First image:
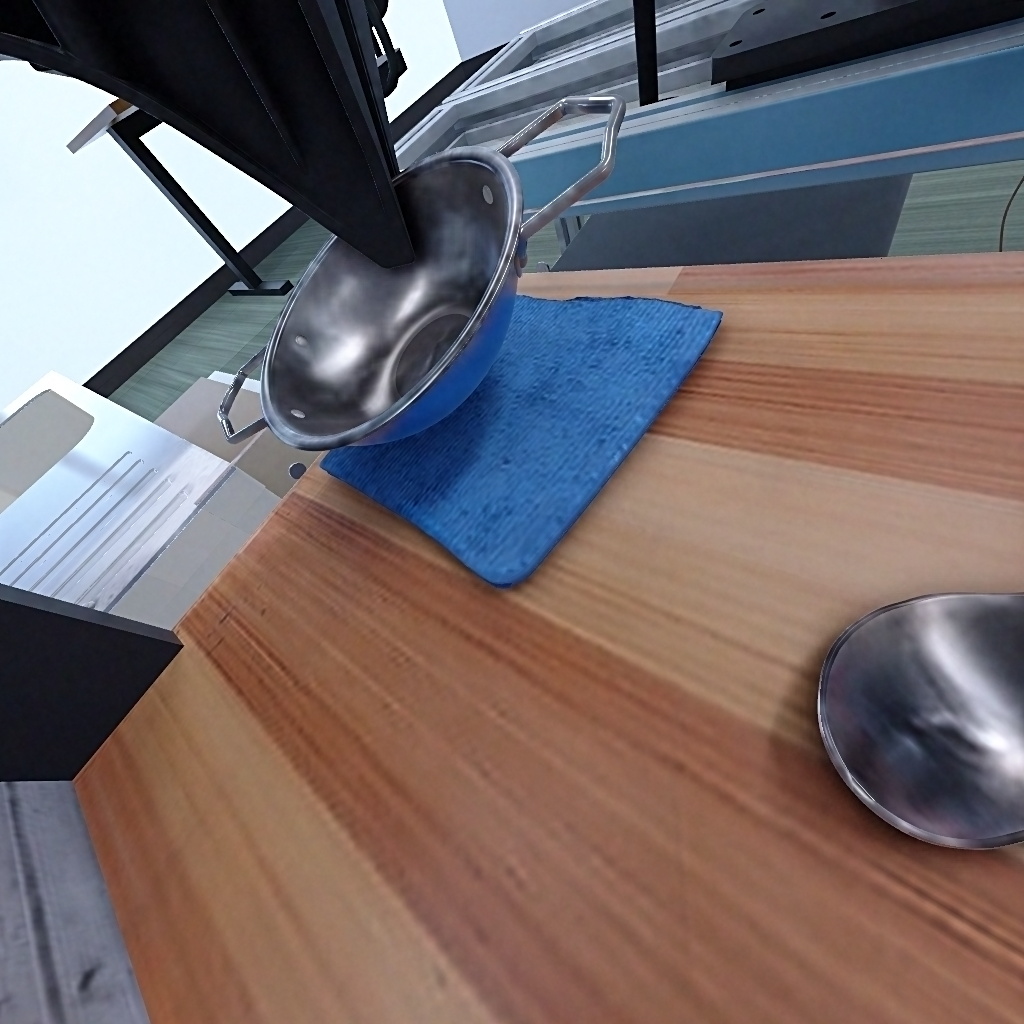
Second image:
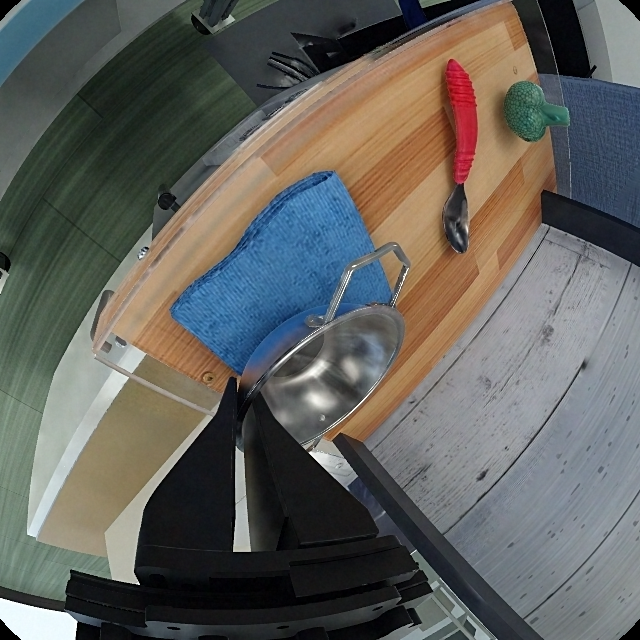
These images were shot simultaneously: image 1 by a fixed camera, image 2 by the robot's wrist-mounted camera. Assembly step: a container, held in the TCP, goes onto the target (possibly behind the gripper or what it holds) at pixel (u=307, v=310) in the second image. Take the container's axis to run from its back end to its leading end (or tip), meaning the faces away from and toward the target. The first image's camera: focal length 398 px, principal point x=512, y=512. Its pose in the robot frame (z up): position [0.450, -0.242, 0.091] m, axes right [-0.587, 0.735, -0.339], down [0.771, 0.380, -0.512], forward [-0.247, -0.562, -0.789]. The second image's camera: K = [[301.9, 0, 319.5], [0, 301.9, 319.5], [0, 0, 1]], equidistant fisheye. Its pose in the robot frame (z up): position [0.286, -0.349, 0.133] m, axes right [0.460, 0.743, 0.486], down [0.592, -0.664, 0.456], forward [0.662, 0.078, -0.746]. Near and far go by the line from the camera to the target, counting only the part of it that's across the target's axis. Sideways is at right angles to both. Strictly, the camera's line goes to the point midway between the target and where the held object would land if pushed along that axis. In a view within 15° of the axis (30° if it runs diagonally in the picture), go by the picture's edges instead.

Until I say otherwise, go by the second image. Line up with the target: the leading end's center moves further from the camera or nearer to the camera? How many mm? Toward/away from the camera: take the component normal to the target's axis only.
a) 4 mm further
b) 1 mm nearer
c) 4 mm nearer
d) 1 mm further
c
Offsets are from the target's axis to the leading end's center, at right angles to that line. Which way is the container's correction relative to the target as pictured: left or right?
Right
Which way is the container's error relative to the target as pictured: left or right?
Left
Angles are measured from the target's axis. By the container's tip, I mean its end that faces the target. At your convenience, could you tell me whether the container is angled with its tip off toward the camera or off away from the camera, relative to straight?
Toward
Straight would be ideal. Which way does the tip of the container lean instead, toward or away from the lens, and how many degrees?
Toward the lens, 14.1°
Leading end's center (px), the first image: x=435, y=358
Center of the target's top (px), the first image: x=497, y=393
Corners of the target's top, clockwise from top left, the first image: x=486, y=284, x=727, y=304, x=517, y=601, x=314, y=463
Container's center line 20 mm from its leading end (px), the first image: x=392, y=316
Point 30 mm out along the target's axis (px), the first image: x=458, y=314
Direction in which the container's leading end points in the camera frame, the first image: [0.48, 0.31, 0.82]
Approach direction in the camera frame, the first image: [0.34, 0.51, 0.79]
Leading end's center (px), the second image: x=295, y=351
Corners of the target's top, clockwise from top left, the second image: x=161, y=314, x=335, y=167, x=403, y=308, x=289, y=412
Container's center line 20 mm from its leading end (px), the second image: x=318, y=379
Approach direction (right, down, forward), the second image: [-0.49, -0.46, 0.75]
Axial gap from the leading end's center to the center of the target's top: 14 mm
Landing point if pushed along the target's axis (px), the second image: x=284, y=338
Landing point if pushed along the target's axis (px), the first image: x=453, y=389
